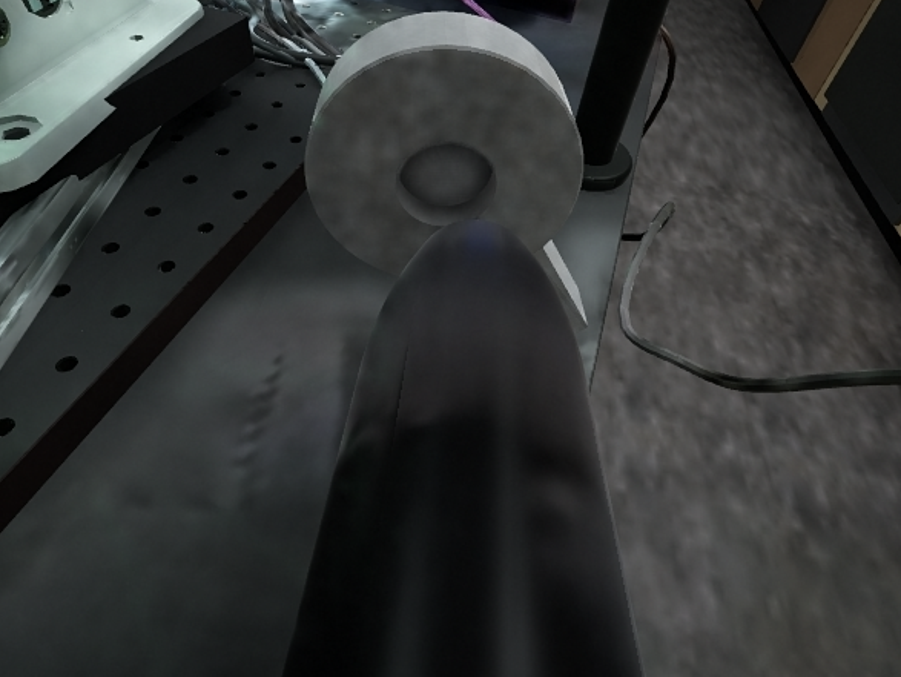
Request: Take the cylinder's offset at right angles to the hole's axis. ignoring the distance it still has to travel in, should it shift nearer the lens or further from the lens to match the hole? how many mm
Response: further from the lens, 15 mm
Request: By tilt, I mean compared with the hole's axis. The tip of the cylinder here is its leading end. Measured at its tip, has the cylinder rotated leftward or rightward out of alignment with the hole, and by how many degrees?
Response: Rightward, 4°
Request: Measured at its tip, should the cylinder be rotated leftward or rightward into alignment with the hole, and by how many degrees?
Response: Leftward, 4°
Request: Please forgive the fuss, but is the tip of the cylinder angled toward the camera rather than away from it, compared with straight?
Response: No
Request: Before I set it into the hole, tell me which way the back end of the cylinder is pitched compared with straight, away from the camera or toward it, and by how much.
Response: Toward the camera by 10°
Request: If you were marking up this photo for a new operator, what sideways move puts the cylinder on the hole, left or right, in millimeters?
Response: Left, 6 mm
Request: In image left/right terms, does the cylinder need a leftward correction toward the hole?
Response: Yes
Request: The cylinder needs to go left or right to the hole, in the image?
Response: Left
